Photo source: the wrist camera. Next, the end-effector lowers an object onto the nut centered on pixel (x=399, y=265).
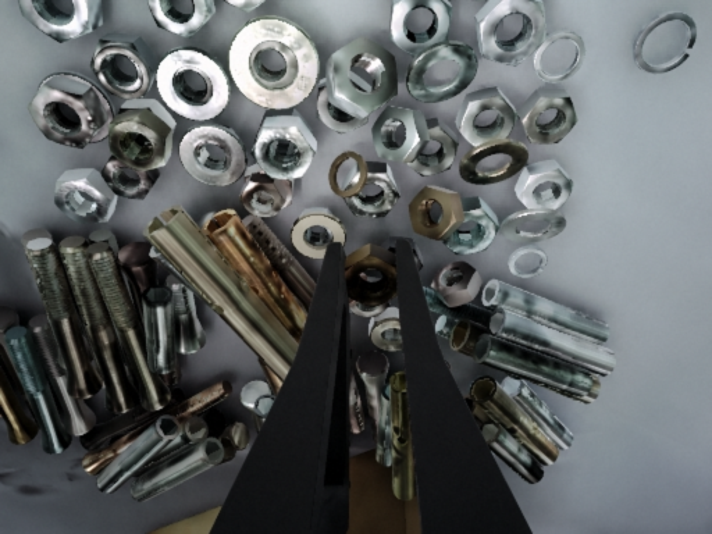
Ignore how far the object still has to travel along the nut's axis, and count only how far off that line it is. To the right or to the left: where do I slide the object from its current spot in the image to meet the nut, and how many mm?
To the right, 7.9 mm

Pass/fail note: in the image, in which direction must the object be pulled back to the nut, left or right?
Right

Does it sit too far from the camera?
No.

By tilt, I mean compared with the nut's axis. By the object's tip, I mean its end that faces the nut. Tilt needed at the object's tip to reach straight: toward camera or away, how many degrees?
Toward, 8.6°

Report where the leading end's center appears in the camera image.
(372, 268)

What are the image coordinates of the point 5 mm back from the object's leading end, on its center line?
(371, 278)

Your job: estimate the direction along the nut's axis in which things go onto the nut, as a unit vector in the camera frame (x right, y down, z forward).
[0.02, -0.64, 0.77]

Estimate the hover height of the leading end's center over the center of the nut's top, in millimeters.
8.7 mm

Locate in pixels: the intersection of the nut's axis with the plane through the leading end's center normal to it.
(400, 285)

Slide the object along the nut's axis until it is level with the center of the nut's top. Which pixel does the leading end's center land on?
(371, 249)
